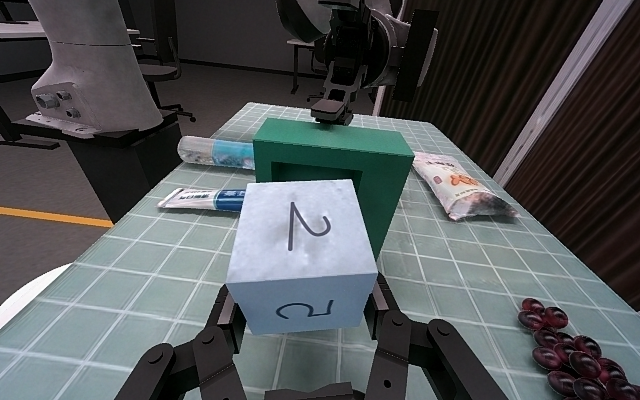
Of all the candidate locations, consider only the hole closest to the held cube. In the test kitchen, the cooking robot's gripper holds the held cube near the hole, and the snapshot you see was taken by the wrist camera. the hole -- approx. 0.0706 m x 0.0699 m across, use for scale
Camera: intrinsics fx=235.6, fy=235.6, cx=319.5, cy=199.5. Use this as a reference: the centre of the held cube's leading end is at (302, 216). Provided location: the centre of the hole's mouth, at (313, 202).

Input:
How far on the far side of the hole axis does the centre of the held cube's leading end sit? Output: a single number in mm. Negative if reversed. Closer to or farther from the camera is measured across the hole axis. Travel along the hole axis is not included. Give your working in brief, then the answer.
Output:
Leading end at (302, 216), hole at (313, 202)
Gap along the axis ≈ 23.1 mm
Pushed straight in, it lands at (304, 198)
Its miss has a component of 2.9 px toward the camera
Scale that way ≈ 0.95 px/mm
Offset = 2.9 / 0.95 = 3.1 mm
So: -3.1
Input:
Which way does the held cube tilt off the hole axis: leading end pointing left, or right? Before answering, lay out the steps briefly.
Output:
Leading end at (302, 216)
50 mm back along its center line: (304, 276)
If it were straight, that would be at (293, 270)
The difference has a component of 11.1 px right
At about 1.66 px/mm, that's 11.1 / 1.66 = 6.7 mm
Its rear end leans asin(6.7 / 50) = 8° that way, so its leading end points left
So: left
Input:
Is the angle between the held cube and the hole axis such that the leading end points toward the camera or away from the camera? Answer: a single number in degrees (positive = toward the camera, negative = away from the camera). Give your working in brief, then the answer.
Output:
Leading end at (302, 216)
50 mm back along its center line: (304, 276)
If it were straight, that would be at (293, 270)
The difference has a component of 5.4 px away from the camera
At about 1.03 px/mm, that's 5.4 / 1.03 = 5.2 mm
Its rear end leans asin(5.2 / 50) = 6° that way, so its leading end points toward the camera
So: 6
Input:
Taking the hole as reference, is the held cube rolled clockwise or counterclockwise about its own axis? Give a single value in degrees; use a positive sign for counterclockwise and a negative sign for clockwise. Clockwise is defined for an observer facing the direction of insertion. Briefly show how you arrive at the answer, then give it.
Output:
Across its leading end, its midline runs from (256, 218) to (347, 213)
Matched to the hole, that would run from (255, 215) to (346, 216)
So it's rolled about 5° counterclockwise
So: 5
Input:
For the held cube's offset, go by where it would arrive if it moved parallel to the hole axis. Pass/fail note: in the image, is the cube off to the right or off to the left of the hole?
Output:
Off to the left
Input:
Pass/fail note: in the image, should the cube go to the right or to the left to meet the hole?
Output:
To the right
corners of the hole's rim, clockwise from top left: (271, 161), (362, 170), (347, 235), (273, 228)
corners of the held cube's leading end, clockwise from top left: (247, 182), (351, 178), (343, 240), (263, 245)
